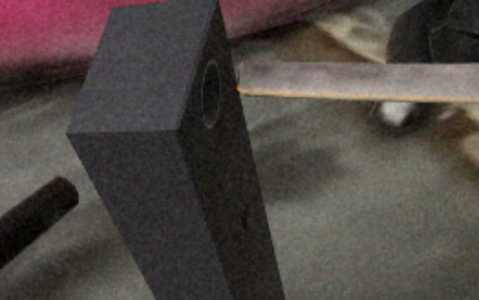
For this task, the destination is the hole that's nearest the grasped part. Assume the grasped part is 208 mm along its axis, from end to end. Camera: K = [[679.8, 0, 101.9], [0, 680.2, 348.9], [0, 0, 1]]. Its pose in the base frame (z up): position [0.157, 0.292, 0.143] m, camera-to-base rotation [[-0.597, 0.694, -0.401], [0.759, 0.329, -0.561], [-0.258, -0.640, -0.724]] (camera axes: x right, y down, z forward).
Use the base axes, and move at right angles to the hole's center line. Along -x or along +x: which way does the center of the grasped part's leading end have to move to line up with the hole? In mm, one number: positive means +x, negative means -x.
0.8
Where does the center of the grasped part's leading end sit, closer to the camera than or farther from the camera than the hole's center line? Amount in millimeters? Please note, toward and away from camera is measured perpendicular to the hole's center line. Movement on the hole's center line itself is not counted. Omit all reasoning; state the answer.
Closer, 0.1 mm
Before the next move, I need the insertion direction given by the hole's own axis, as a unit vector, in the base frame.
[0.30, -0.95, 0.00]
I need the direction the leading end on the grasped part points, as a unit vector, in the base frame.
[0.38, -0.91, 0.16]
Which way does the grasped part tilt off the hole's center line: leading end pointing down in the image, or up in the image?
Up
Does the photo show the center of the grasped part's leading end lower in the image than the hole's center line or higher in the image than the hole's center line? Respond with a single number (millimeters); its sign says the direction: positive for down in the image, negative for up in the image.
-2.0
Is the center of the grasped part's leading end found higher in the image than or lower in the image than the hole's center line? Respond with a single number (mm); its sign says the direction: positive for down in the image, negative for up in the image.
-2.0
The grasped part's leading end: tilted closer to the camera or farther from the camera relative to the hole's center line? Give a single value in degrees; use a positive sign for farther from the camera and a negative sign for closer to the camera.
-10
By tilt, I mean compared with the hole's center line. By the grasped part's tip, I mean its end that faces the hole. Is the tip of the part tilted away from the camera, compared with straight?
No
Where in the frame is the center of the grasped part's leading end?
[237, 77]
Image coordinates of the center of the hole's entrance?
[211, 94]
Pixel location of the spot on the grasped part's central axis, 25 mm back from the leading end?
[428, 85]
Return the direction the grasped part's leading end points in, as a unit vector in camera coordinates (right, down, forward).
[-0.96, -0.13, 0.24]
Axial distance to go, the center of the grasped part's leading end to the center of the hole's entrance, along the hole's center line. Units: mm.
3.8 mm
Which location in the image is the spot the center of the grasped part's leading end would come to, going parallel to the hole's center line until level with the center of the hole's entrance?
[211, 79]
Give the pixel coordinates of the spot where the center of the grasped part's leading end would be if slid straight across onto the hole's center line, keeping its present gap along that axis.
[237, 93]
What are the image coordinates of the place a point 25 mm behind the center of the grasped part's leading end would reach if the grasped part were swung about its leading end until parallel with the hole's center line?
[433, 66]
